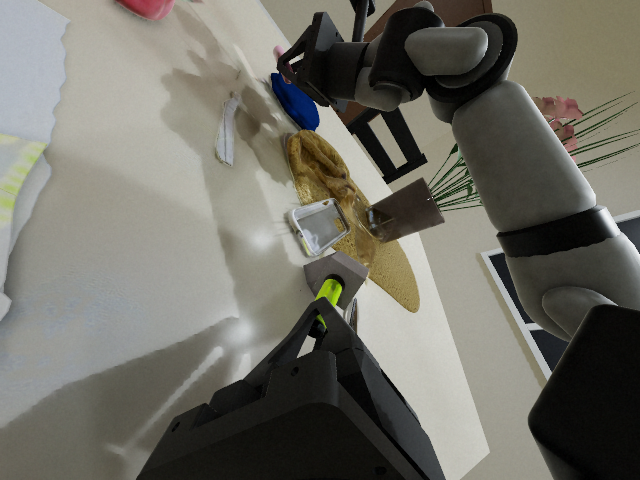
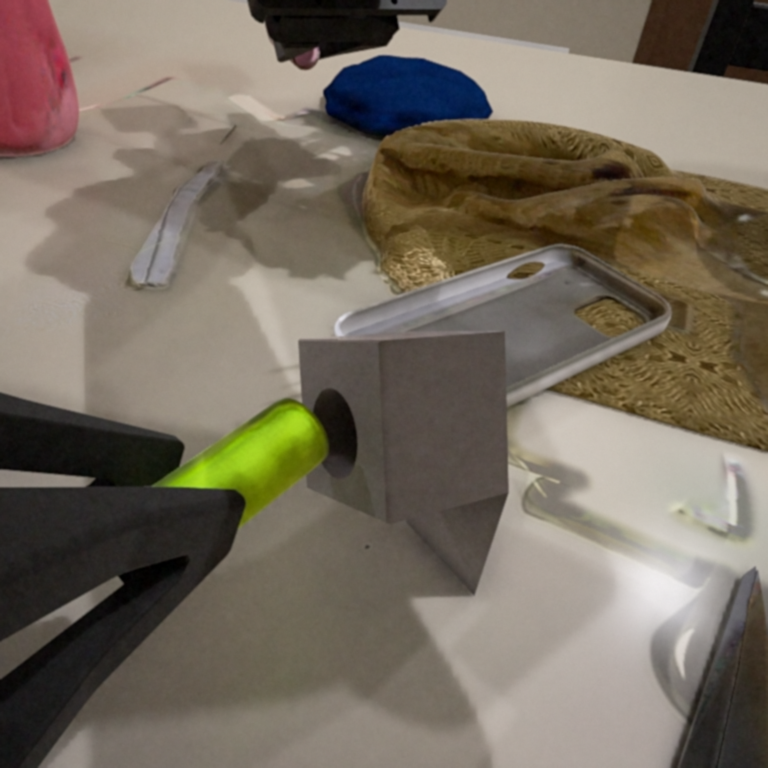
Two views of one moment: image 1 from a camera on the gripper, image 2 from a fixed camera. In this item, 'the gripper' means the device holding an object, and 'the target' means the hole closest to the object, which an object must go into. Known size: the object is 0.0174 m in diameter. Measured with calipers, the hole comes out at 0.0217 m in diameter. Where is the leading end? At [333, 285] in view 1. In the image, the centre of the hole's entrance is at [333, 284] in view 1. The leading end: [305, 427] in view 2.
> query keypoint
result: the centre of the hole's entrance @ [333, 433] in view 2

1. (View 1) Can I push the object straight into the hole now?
No. Tilt the object's tail end 5 degrees right and 25 degrees up in the image, pivoting on its leading end. Move the object 2.2 mm down in the image. Then guide it straight in.
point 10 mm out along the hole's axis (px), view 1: [331, 288]
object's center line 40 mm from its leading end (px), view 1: [316, 322]
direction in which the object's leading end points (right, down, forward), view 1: [0.38, -0.52, 0.76]
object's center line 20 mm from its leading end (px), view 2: [236, 478]
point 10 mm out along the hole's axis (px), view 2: [295, 439]
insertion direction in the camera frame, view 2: [0.83, -0.10, 0.55]
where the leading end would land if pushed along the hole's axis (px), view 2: [333, 423]
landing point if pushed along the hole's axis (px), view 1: [335, 282]

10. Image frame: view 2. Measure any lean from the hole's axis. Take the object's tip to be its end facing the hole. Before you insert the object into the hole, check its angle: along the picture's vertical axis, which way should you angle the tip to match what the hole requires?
Down

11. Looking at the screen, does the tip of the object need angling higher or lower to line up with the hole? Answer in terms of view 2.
Lower
